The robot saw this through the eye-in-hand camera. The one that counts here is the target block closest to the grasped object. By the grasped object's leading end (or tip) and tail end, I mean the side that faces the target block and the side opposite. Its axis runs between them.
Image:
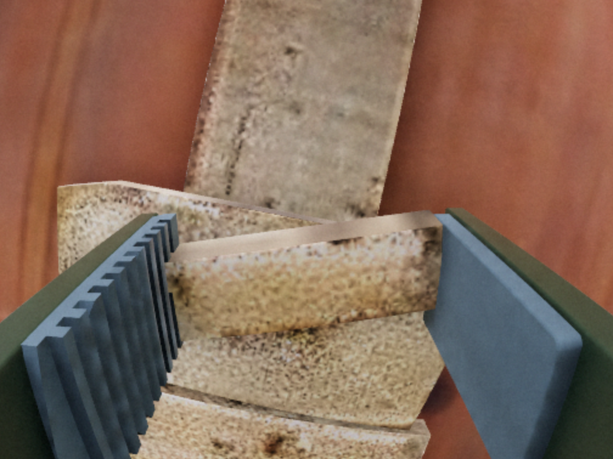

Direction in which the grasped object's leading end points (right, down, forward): [-0.03, -0.35, 0.93]

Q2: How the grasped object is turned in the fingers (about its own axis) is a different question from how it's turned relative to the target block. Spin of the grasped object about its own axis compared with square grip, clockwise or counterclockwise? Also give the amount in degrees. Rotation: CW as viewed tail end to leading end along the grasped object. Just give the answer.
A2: 7 degrees counterclockwise
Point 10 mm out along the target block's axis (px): (249, 328)

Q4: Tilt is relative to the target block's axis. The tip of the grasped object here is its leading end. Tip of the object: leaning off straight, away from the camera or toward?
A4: Toward

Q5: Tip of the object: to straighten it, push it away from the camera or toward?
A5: Away
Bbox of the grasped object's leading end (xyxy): [168, 208, 430, 317]
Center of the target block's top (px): (253, 312)

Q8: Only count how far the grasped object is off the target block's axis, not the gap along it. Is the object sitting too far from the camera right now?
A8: No

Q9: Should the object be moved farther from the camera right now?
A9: Yes
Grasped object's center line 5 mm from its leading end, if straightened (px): (303, 273)
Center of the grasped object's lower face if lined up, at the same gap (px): (247, 336)

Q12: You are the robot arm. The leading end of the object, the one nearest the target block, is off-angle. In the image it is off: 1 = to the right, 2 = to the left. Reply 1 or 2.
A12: 2

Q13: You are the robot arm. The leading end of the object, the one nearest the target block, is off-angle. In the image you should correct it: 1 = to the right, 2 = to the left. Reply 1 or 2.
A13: 1
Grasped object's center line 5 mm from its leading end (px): (303, 279)
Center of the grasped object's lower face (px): (303, 267)
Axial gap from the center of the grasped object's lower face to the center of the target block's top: 14.0 mm
